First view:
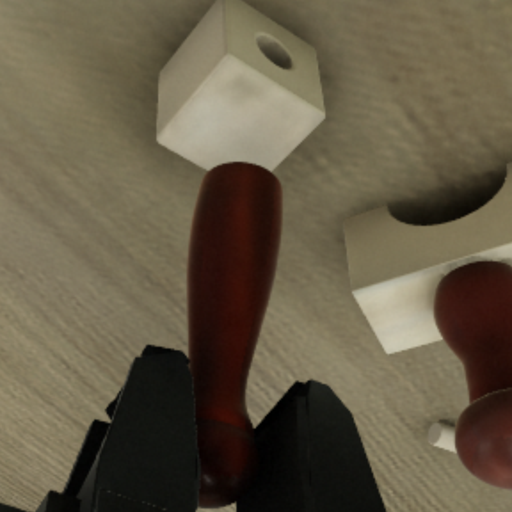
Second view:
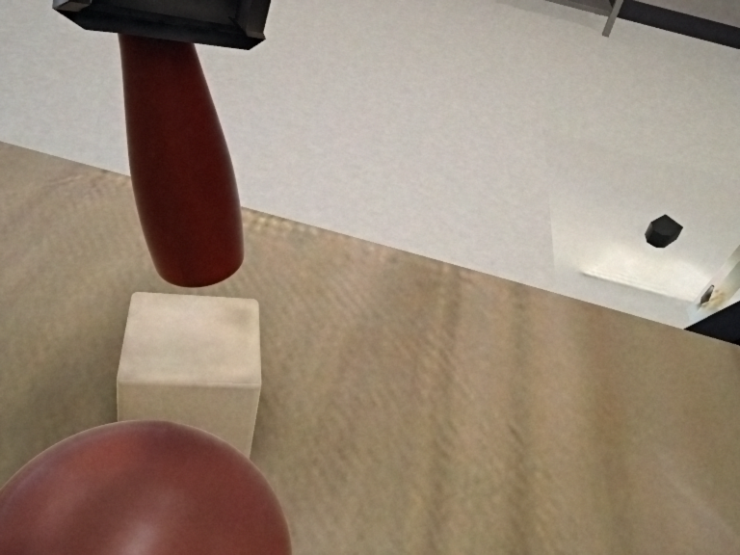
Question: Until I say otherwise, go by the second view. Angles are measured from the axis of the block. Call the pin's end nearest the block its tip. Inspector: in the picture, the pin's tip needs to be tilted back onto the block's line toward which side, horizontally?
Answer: Left

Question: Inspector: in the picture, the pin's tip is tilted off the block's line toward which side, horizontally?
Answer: Right

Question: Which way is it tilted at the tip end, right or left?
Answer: right

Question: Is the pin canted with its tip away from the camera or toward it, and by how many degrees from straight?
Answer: Tip away from the camera, 2°
